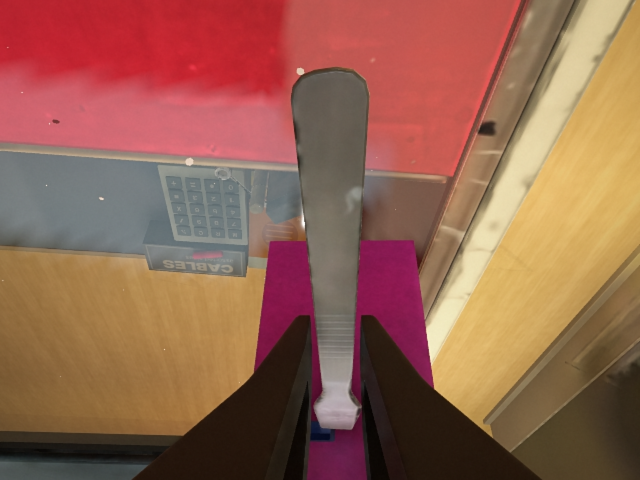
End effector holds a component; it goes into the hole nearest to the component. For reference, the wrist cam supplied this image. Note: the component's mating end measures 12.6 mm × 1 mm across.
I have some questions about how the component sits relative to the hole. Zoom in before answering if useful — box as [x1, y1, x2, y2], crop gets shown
[220, 270, 430, 480]
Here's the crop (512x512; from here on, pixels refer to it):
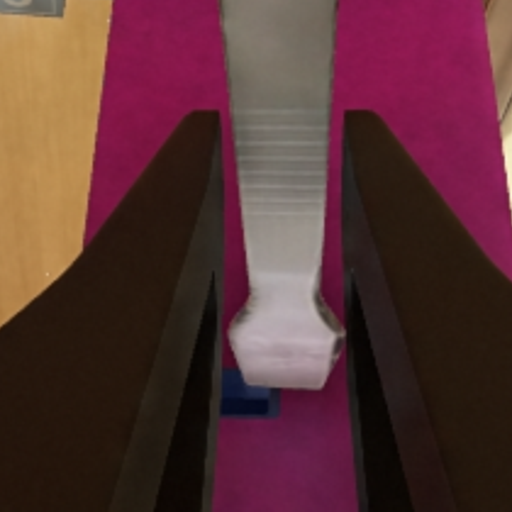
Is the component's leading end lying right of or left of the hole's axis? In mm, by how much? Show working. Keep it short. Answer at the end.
Leading end at (285, 386), hole at (204, 392)
Gap along the axis ≈ 2.5 mm
Pushed straight in, it lands at (285, 393)
Its miss has a component of 80.9 px right
Scale that way ≈ 7.6 px/mm
Offset = 80.9 / 7.6 = 10.6 mm
Final answer: Right, 10.6 mm
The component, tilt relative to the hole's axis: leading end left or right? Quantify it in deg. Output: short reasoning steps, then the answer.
Leading end at (285, 386)
50 mm back along its center line: (280, 191)
If it were straight, that would be at (279, 197)
The difference has a component of 1.2 px right
At about 10.16 px/mm, that's 1.2 / 10.16 = 0.1 mm
Its tail end leans asin(0.1 / 50) = 0° that way
Final answer: 0°
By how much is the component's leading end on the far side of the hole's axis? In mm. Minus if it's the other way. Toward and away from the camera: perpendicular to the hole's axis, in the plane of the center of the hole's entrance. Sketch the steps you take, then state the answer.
Leading end at (285, 386), hole at (204, 392)
Gap along the axis ≈ 2.5 mm
Pushed straight in, it lands at (285, 393)
Its miss has a component of 10.7 px toward the camera
Scale that way ≈ 7.67 px/mm
Offset = 10.7 / 7.67 = 1.4 mm
Final answer: -1.4
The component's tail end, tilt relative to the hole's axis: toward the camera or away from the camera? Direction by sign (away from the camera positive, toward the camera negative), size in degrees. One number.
1
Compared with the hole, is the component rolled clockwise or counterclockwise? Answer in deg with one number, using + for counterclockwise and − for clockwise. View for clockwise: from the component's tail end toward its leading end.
-1
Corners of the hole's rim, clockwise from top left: (140, 370), (269, 371), (269, 414), (137, 413)
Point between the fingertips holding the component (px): (282, 158)
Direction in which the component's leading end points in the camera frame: [0.04, 0.67, 0.74]
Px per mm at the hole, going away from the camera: 7.6
